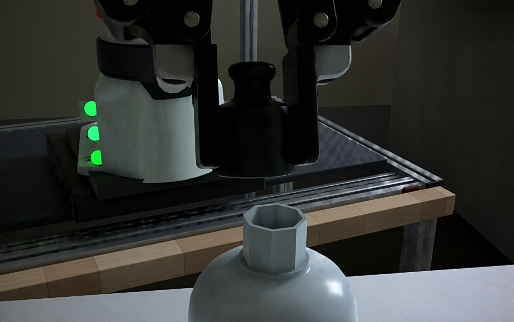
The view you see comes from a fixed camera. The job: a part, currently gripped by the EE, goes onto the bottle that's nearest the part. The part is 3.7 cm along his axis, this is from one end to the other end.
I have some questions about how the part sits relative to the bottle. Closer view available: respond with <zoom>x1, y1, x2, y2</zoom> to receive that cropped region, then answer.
<zoom>90, 0, 400, 310</zoom>
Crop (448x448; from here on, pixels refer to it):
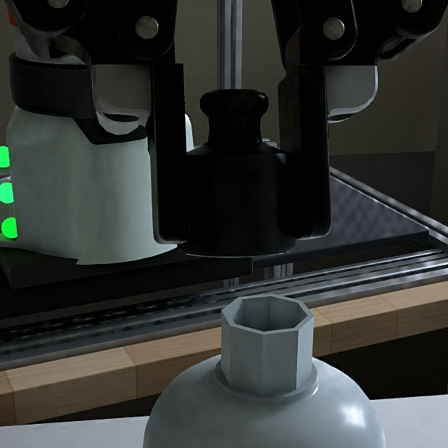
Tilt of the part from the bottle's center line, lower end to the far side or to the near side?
Near side
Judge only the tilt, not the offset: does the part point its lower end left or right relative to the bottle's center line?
Right
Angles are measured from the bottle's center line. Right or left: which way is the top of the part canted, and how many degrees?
Left, 2 degrees
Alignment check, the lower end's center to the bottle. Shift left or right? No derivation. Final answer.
Right
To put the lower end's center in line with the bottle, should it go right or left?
Right
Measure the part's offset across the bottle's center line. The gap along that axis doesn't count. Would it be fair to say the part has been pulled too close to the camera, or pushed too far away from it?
pulled
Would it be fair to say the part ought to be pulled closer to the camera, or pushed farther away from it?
pushed
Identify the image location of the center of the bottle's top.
[267, 313]
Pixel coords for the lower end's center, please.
[236, 250]
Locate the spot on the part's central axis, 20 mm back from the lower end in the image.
[235, 163]
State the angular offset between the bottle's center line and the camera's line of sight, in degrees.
64°
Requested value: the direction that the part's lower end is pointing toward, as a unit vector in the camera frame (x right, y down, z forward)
[0.02, 0.99, 0.11]
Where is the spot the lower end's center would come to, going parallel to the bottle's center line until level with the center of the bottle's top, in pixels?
[235, 320]
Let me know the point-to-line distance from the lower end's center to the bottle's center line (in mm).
9 mm
